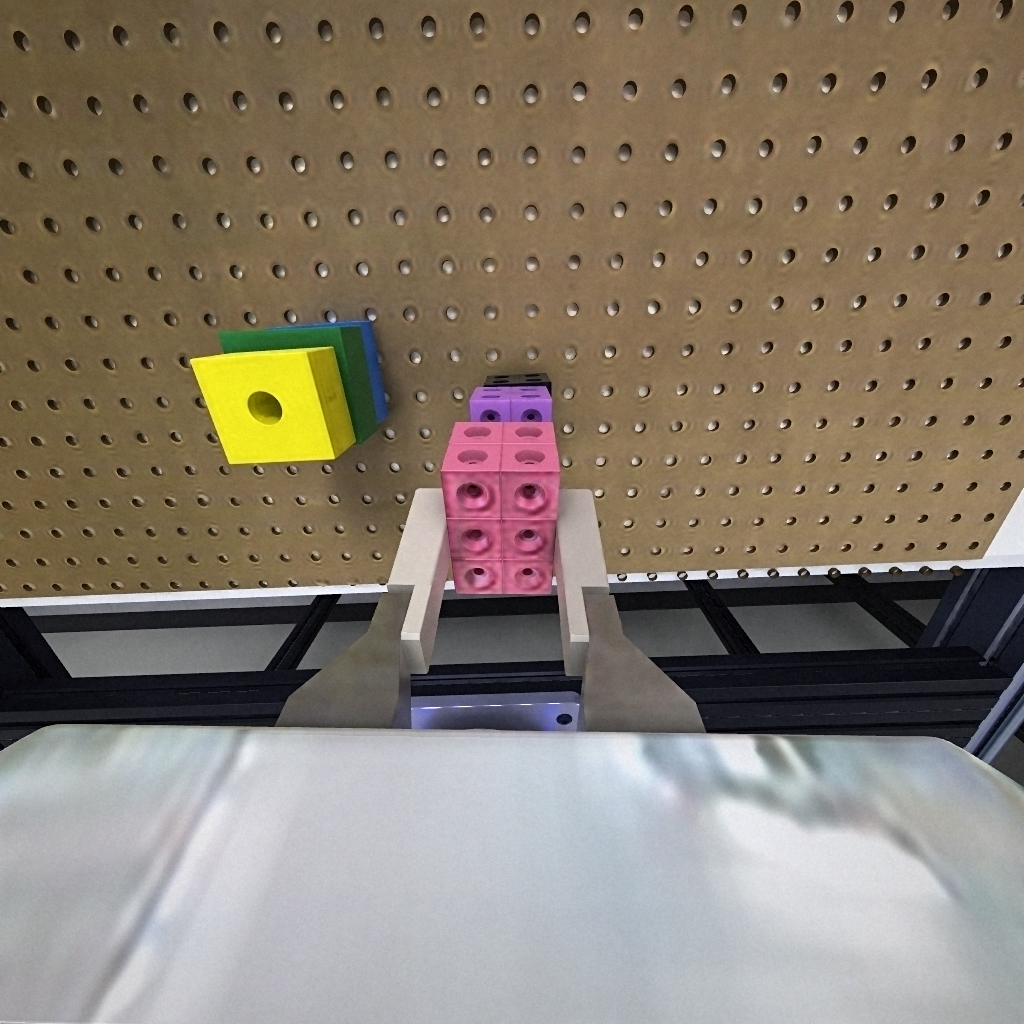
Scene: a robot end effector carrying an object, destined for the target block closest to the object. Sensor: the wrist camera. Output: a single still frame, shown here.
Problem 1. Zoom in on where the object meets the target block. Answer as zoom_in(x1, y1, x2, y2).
zoom_in(390, 340, 600, 550)
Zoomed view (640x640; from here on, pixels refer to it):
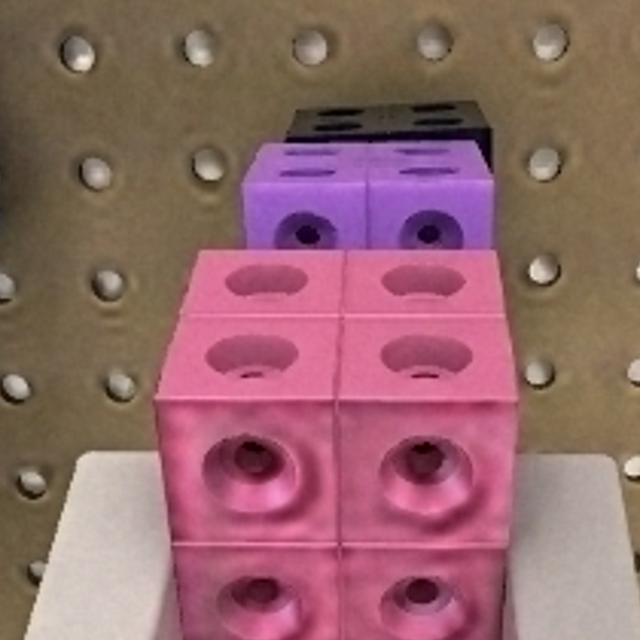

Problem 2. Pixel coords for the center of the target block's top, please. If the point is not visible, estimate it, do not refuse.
[369, 357]

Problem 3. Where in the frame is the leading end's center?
[350, 436]

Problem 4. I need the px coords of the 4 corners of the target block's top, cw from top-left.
[237, 181], [496, 177], [486, 514], [257, 516]

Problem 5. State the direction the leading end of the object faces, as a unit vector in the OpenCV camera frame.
[0.02, -0.59, 0.81]

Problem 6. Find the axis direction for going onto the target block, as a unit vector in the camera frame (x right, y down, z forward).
[0.00, -0.44, 0.90]

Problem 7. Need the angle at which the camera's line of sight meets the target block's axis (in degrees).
18°

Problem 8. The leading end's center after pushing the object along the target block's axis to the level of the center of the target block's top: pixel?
[353, 370]

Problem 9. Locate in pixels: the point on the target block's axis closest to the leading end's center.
[368, 422]

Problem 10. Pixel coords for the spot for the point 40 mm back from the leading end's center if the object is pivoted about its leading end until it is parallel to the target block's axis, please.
[344, 560]

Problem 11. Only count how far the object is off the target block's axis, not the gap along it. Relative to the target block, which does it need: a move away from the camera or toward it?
toward

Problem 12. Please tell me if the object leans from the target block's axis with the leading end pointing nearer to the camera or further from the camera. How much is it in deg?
Nearer, 10°

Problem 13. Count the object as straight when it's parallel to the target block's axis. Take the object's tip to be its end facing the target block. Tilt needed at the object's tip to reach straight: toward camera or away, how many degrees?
Away, 10°

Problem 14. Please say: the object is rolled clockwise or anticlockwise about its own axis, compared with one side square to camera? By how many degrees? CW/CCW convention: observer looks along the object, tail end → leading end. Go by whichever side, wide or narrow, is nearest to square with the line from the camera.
Anticlockwise, 4°
